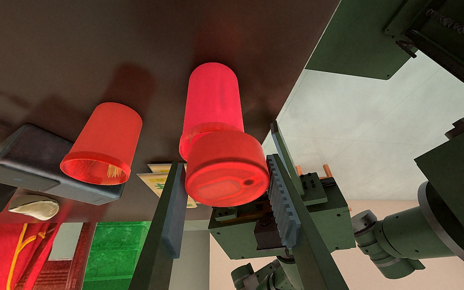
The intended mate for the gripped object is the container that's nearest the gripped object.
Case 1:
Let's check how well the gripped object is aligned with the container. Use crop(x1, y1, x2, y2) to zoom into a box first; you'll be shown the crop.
crop(140, 80, 300, 240)
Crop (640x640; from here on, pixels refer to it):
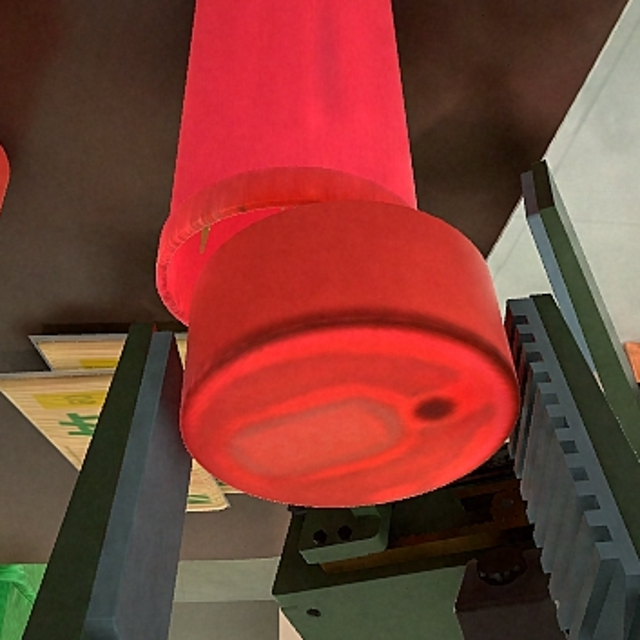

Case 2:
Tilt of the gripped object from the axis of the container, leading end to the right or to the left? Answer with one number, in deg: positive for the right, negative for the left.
-0.8

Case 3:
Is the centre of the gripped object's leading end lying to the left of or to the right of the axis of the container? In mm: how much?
8.2 mm right

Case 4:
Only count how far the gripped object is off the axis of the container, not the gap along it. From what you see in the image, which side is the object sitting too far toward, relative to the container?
The right

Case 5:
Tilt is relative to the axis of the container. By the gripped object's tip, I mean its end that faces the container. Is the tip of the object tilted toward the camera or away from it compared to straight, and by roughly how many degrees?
Away from the camera, 9.2°

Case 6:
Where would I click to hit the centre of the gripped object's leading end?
(344, 314)

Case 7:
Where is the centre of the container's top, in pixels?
(296, 289)

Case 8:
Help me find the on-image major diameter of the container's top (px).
278

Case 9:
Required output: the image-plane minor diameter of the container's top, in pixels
153

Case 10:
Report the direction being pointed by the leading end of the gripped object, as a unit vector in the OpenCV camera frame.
[-0.08, -0.70, 0.70]

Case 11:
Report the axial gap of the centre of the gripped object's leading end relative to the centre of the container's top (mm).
5.9

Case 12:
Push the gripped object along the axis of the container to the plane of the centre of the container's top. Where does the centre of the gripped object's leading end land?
(343, 286)

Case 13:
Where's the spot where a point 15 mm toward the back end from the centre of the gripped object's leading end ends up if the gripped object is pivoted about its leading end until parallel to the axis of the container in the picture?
(348, 395)
